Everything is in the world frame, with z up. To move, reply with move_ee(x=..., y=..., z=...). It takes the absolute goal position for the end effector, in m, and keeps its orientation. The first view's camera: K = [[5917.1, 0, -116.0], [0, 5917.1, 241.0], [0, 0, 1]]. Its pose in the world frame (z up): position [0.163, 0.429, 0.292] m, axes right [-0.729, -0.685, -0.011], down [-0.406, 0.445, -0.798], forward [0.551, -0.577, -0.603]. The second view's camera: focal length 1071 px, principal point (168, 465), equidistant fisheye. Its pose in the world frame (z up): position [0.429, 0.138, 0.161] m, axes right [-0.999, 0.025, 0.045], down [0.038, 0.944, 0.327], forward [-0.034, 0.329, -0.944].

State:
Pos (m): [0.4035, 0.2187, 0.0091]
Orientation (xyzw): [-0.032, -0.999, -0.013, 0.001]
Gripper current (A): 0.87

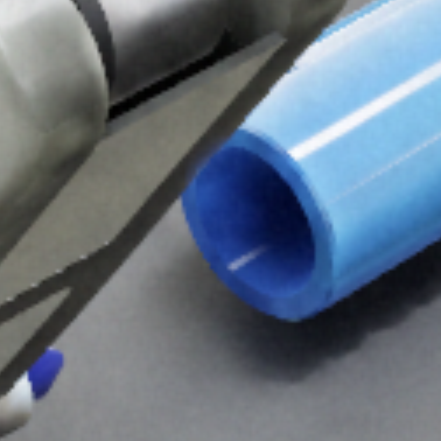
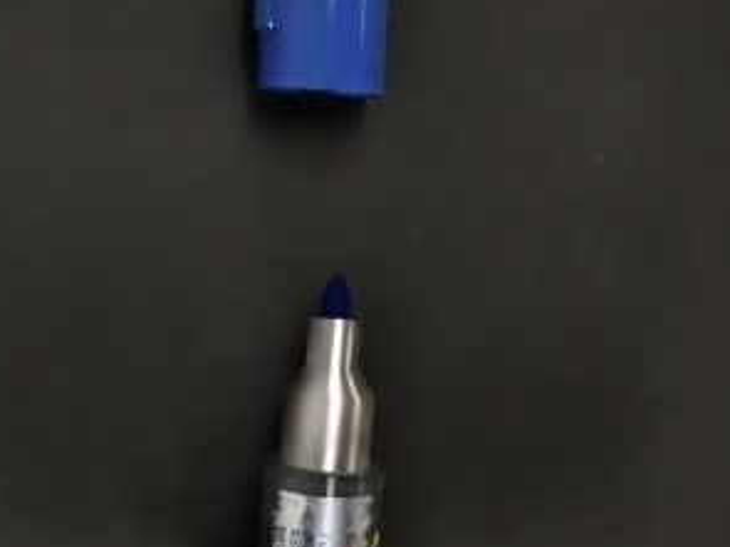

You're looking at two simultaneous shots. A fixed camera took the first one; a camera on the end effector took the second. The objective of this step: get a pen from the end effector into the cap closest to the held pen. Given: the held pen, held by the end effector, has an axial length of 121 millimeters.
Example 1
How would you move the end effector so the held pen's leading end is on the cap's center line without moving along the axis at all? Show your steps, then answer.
Now at [0.4035, 0.2187, 0.0091]
Move by [0.0038, -0.0002, -0.0024]
x: 0.4035 + 0.0038 = 0.4073
y: 0.2187 - 0.0002 = 0.2185
z: 0.0091 - 0.0024 = 0.0067
Answer: move_ee(x=0.4073, y=0.2185, z=0.0067)
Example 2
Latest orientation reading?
[-0.032, -0.999, -0.013, 0.001]
